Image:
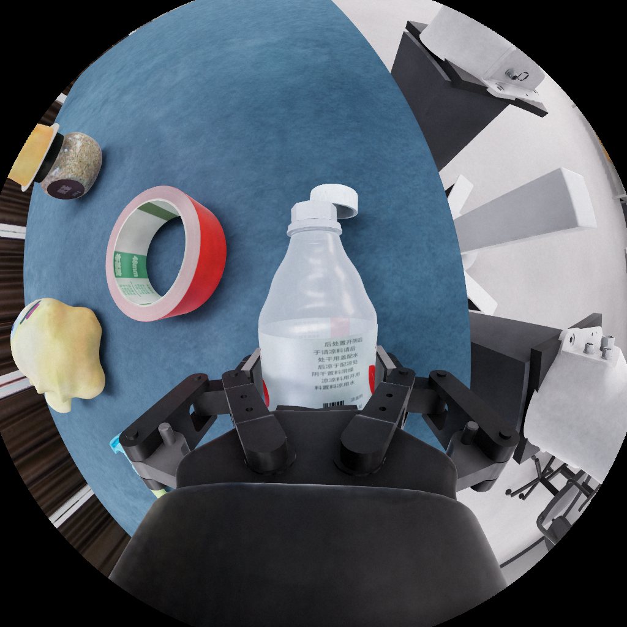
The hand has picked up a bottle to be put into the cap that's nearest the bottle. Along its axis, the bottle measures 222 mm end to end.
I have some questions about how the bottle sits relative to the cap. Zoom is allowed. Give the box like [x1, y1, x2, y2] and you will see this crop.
[200, 110, 420, 330]
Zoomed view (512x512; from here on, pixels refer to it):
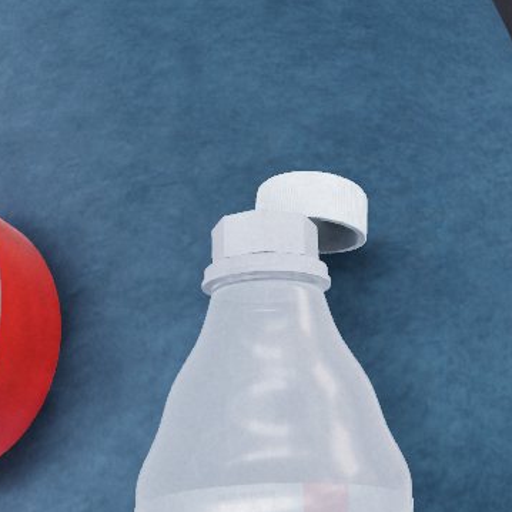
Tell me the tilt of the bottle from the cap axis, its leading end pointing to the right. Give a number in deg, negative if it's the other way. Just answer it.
-6
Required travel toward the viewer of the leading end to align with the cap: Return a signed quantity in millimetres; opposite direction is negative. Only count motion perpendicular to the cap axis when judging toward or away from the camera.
-14.8
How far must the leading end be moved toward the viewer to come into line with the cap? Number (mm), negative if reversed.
-14.8
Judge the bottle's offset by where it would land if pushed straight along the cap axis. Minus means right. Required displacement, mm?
-12.2 mm
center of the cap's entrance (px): (309, 236)
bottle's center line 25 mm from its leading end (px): (267, 322)
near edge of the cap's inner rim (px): (313, 219)
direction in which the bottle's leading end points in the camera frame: [-0.03, -0.99, -0.11]
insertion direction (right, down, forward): [0.07, -0.99, -0.11]
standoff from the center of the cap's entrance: 3.6 mm
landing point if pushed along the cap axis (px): (265, 214)
